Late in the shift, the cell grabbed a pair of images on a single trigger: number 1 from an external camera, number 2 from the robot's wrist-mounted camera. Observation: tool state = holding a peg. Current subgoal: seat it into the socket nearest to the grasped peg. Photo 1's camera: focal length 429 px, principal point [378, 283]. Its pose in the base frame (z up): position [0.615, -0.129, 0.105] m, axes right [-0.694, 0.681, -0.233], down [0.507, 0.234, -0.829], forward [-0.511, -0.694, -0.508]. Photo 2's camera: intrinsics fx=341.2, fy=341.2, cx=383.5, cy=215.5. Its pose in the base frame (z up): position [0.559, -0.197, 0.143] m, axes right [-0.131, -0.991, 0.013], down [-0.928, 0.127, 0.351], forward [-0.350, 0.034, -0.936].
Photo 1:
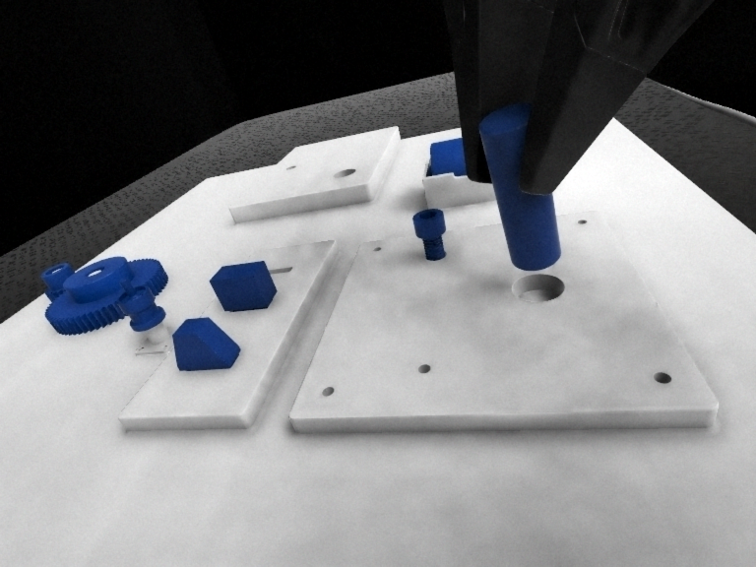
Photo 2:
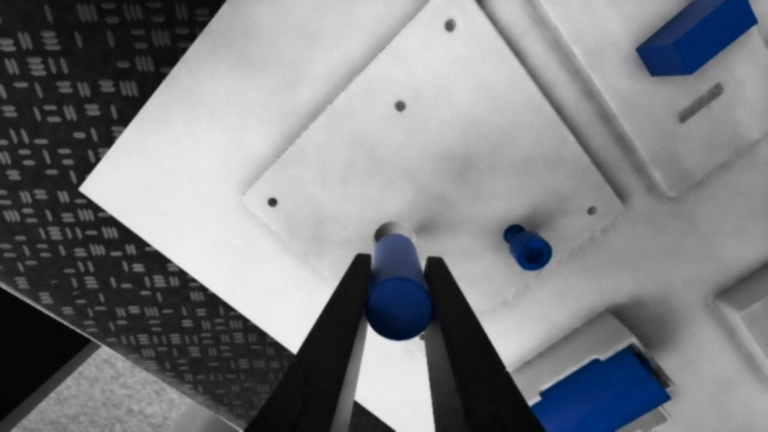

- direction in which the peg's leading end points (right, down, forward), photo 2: [0.01, -0.16, 0.99]
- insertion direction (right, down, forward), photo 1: [0.23, 0.83, 0.51]

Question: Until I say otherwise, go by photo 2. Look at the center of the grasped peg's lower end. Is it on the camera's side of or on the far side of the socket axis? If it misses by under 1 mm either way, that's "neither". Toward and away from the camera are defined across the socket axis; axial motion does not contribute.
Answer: neither
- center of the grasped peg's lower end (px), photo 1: [535, 255]
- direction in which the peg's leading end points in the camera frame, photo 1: [0.37, 0.71, 0.60]
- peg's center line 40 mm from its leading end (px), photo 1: [514, 148]
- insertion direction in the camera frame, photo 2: [-0.01, -0.35, 0.94]

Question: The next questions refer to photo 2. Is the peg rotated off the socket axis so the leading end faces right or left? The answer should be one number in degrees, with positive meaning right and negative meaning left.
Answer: 0
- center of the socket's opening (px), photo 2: [394, 240]
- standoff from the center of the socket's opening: 13.1 mm
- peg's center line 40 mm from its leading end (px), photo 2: [398, 295]
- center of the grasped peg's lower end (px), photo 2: [395, 254]
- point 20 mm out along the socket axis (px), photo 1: [534, 236]

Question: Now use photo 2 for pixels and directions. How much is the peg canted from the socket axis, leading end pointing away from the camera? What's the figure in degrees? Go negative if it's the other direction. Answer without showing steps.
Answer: 12
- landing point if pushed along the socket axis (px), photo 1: [537, 288]
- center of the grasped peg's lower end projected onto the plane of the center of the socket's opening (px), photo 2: [393, 239]
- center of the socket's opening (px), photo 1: [537, 287]
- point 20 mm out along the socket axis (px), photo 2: [396, 263]
